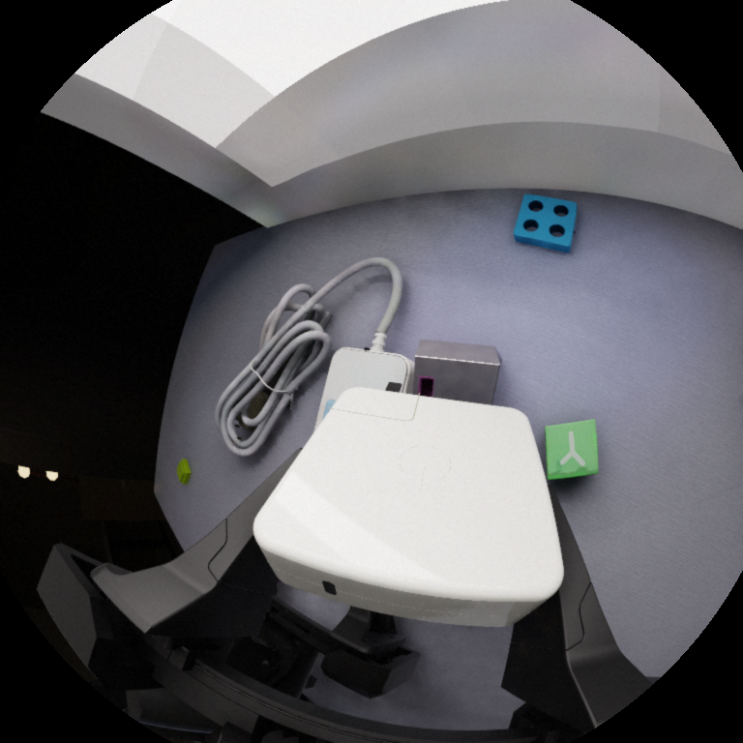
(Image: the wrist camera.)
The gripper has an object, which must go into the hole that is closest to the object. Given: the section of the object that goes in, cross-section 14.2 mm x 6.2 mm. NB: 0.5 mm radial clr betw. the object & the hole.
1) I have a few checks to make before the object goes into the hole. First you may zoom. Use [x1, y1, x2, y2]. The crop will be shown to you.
[320, 310, 480, 470]
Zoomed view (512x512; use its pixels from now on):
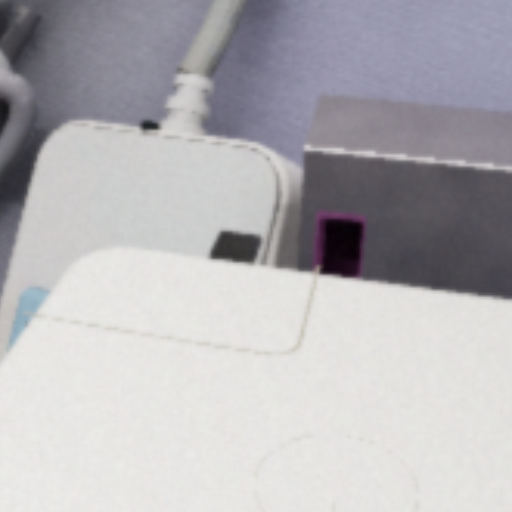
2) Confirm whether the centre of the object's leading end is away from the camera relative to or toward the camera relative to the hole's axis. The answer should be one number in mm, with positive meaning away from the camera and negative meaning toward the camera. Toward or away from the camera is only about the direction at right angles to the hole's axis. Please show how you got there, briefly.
Leading end at [239, 274], hole at [338, 259]
Gap along the axis ≈ 21.4 mm
Pushed straight in, it lands at [264, 207]
Its miss has a component of 30.0 px toward the camera
Scale that way ≈ 5.25 px/mm
Offset = 30.0 / 5.25 = 5.7 mm
Answer: -5.7
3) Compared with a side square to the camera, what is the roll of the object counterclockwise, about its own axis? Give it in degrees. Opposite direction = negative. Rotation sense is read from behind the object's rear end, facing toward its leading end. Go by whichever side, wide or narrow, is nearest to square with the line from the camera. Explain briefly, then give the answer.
Across its leading end, its midline runs from [218, 271] to [260, 277]
Square to the camera, that would run from [218, 266] to [259, 282]
So it's rolled about 15° counterclockwise
Answer: 15
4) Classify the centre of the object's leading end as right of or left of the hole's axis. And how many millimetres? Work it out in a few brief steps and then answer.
Leading end at [239, 274], hole at [338, 259]
Gap along the axis ≈ 21.4 mm
Pushed straight in, it lands at [264, 207]
Its miss has a component of 85.1 px left
Scale that way ≈ 6.05 px/mm
Offset = 85.1 / 6.05 = 14.1 mm
Answer: Left, 14.1 mm
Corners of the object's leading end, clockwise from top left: [220, 228], [263, 234], [257, 318], [215, 311]
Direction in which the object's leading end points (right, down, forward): [0.26, -0.43, 0.87]
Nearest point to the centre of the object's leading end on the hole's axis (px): [322, 332]
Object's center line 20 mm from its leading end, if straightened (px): [207, 355]
